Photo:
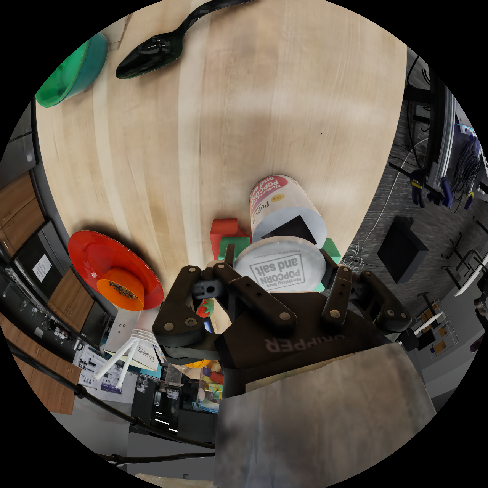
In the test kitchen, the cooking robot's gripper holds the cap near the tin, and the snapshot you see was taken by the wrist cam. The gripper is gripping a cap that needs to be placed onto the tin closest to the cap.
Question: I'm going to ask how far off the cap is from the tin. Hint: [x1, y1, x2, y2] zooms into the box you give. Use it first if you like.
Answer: [180, 130, 380, 330]
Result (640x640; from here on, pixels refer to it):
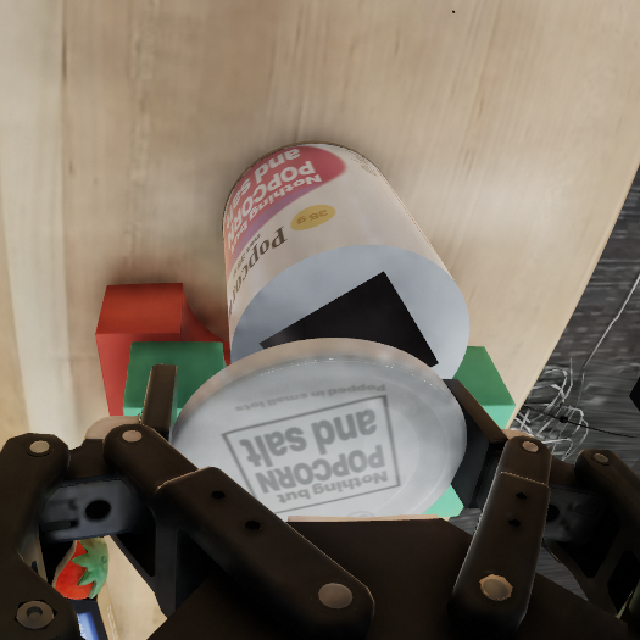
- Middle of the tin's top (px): (354, 354)
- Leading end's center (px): (316, 454)
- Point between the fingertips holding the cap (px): (304, 386)
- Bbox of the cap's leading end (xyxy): [169, 336, 457, 534]
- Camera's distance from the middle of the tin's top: 17.1 cm
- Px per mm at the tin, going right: 3.3
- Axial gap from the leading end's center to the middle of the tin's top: 31.0 mm
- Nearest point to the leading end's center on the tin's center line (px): (378, 430)
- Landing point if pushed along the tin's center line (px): (301, 376)
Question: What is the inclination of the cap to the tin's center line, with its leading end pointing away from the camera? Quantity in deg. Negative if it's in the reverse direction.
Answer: 1
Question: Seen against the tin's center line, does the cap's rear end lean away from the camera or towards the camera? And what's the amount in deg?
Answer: 1 deg towards
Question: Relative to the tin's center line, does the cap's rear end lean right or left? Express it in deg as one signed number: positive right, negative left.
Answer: -1
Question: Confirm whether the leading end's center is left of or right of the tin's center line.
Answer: Left
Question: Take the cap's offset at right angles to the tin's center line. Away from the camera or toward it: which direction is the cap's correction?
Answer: Toward the camera.
